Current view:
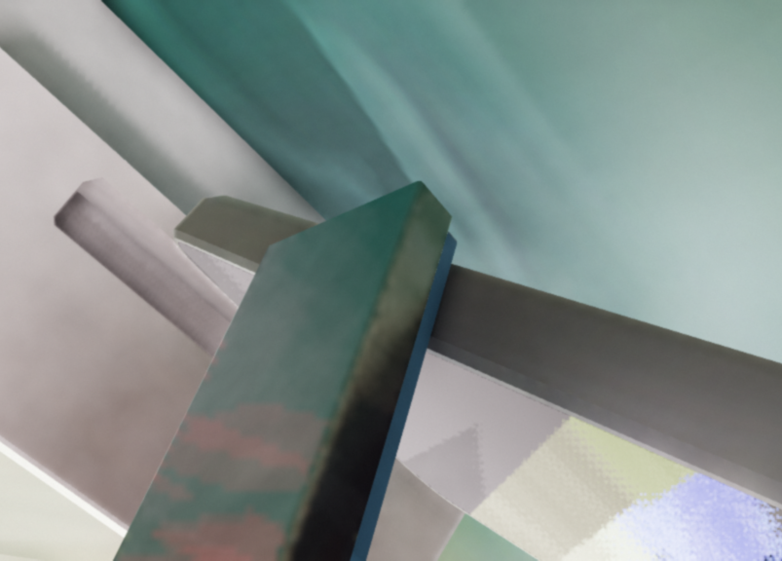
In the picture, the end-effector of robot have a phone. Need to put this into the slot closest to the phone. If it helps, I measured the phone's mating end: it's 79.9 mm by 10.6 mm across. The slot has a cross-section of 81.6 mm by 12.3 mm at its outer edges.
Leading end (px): (321, 350)
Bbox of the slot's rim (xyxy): [49, 169, 386, 476]
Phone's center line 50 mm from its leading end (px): (463, 425)
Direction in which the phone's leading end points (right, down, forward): [-0.52, -0.17, 0.84]
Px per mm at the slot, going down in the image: 5.1
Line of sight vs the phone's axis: 28.7 degrees
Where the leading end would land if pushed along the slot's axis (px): (277, 345)
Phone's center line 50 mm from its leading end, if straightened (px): (486, 367)

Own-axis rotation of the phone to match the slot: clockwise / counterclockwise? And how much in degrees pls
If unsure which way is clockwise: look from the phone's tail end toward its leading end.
Counterclockwise, 1.8 degrees

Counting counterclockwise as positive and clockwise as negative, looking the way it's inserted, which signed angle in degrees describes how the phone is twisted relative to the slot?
-1.8°

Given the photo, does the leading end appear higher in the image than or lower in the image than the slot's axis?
Lower

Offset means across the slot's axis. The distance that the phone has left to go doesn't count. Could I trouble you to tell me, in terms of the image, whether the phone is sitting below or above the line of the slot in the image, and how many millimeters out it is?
Below, 1.3 mm

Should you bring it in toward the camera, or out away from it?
In toward the camera

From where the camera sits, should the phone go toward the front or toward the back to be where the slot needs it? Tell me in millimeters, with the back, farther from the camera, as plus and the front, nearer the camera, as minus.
-9.6 mm

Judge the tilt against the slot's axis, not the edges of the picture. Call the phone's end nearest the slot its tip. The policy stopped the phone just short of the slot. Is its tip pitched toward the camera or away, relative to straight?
Its tip is pitched away from the camera.

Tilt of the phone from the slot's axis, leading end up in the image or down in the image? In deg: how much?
Up, 10.2 degrees
